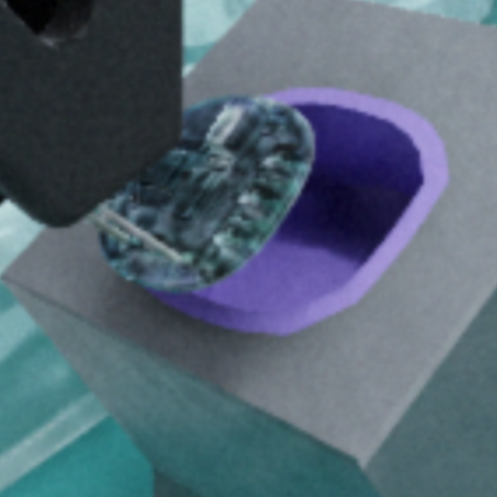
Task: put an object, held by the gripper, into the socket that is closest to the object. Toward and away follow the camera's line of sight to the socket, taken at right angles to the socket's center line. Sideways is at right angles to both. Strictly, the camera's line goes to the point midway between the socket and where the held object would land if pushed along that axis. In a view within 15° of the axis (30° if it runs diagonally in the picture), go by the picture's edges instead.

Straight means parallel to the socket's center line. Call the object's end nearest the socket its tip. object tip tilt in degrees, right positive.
10
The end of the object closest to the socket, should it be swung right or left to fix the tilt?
It should be swung left.
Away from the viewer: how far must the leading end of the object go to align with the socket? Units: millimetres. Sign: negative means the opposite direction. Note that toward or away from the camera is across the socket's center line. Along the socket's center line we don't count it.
3.0
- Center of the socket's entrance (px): [282, 199]
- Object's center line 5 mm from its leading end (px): [174, 159]
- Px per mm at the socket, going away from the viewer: 6.5
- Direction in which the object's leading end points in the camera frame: [0.58, 0.65, 0.49]
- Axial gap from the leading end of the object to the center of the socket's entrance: 8.1 mm
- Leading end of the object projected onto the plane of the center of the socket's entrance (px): [244, 248]
